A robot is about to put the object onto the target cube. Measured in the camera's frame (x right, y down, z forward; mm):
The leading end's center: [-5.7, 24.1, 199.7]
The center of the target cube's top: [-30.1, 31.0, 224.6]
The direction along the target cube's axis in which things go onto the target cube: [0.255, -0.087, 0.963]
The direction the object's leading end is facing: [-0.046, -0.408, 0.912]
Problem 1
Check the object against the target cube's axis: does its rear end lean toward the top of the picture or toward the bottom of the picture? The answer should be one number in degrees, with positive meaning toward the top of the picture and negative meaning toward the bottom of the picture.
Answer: -19
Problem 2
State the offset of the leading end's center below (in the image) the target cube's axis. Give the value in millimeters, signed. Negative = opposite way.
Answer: -9.1
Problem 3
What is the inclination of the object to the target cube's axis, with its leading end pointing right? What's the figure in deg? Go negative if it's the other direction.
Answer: -17
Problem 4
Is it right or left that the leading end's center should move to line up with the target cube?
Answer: left
